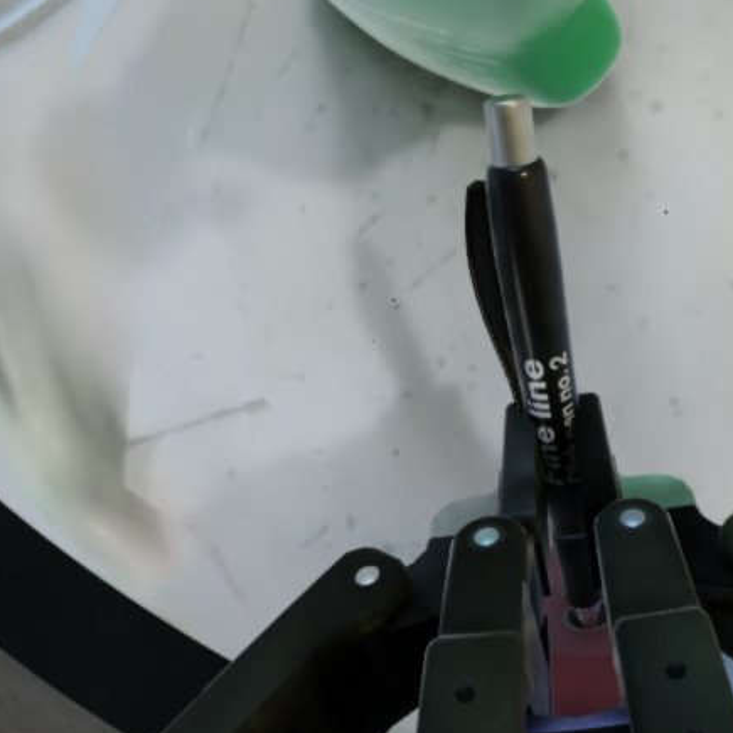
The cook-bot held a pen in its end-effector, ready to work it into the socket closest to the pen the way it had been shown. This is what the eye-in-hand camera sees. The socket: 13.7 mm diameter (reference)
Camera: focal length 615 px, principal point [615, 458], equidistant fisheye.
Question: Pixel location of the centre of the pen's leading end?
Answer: [589, 625]
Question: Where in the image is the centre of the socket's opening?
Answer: [589, 614]
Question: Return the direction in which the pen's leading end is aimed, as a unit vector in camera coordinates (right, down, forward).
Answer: [0.06, 0.71, 0.71]
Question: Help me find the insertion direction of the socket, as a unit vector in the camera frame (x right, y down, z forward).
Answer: [0.09, 0.90, 0.42]
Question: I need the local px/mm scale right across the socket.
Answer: 3.2
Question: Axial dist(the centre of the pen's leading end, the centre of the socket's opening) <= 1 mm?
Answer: yes
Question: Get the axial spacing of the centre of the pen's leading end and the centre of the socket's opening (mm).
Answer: 0.5 mm
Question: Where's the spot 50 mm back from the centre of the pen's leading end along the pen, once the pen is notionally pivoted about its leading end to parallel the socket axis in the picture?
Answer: [568, 481]
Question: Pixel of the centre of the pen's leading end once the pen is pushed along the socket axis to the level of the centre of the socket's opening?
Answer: [589, 626]
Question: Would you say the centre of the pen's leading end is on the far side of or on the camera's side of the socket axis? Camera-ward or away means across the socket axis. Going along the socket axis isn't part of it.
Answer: camera's side
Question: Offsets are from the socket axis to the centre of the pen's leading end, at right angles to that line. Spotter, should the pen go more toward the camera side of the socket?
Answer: No
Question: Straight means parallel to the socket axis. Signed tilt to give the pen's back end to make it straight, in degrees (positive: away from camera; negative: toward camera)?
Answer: +20°
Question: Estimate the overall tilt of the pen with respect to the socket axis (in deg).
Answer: 20°
